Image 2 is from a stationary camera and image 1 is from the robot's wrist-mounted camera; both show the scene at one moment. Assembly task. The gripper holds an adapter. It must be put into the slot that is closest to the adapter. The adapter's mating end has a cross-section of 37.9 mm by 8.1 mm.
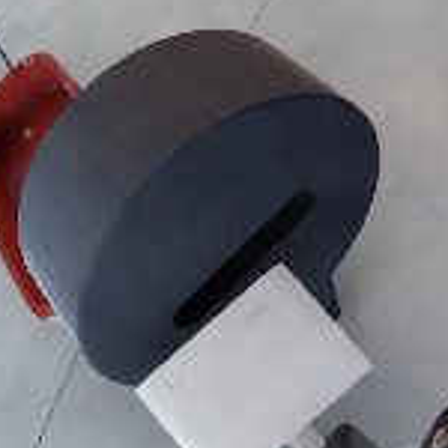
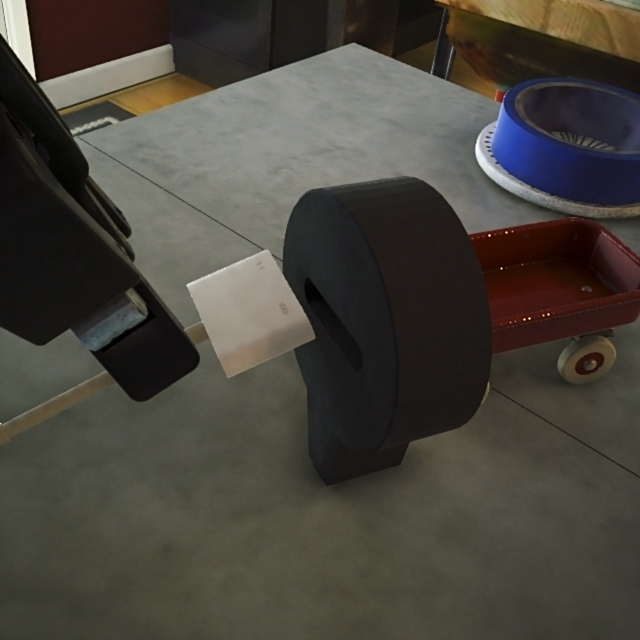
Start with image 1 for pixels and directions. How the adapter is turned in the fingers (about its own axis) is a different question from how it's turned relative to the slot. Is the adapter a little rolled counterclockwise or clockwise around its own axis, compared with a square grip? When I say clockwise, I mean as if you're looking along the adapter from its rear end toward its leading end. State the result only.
Clockwise

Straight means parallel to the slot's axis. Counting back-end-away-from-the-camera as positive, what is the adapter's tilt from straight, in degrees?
19 degrees

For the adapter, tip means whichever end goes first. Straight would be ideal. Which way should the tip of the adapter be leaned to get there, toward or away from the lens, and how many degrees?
Away from the lens, 19°

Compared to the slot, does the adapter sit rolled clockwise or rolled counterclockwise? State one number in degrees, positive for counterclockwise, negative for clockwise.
-2

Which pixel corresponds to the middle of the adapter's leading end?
(208, 328)

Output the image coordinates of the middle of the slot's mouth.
(245, 258)

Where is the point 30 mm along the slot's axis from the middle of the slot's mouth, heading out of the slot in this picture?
(345, 364)

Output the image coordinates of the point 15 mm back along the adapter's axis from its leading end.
(259, 388)

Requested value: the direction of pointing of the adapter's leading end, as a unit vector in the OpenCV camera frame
[-0.66, -0.75, 0.07]

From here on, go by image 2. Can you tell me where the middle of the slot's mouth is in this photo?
(331, 322)

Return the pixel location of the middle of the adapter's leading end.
(290, 291)

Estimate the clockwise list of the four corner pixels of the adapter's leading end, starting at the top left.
(265, 244), (311, 323), (317, 343), (272, 264)

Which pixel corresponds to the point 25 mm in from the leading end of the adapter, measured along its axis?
(209, 328)

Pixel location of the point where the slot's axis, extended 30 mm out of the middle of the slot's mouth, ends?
(227, 345)

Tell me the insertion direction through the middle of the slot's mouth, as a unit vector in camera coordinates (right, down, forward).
[0.91, -0.19, 0.36]

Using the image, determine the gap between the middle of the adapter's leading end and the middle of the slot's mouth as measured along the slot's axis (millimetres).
6

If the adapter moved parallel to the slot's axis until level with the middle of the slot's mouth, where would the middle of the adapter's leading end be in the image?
(311, 287)

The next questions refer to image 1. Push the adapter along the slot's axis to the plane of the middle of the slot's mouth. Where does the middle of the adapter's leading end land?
(189, 306)

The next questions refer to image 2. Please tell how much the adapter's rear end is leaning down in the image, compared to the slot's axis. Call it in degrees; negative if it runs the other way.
13

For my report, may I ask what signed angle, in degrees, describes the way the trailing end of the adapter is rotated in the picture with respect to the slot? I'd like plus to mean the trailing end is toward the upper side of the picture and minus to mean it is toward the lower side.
-13°
